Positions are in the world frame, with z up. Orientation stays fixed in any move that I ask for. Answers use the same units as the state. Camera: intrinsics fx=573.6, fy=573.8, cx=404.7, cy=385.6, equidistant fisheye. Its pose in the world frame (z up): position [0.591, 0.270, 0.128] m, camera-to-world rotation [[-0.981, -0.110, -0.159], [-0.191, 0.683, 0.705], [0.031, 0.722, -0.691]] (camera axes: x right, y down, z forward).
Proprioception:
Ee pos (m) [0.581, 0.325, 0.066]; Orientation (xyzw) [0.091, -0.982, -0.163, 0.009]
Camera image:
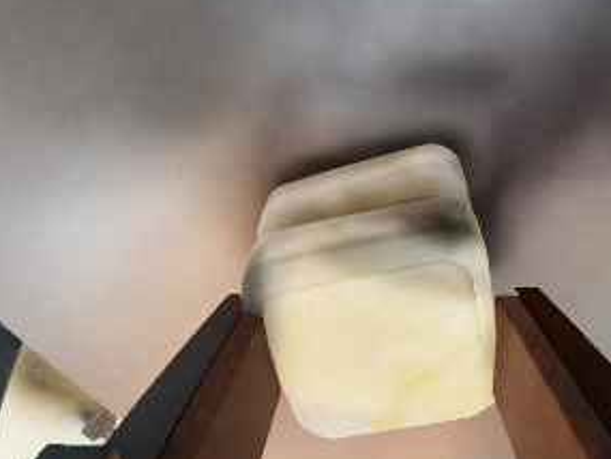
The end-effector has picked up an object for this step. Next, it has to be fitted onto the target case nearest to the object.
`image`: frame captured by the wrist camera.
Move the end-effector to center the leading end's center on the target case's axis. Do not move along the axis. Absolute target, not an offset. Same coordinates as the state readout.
[0.581, 0.324, 0.066]
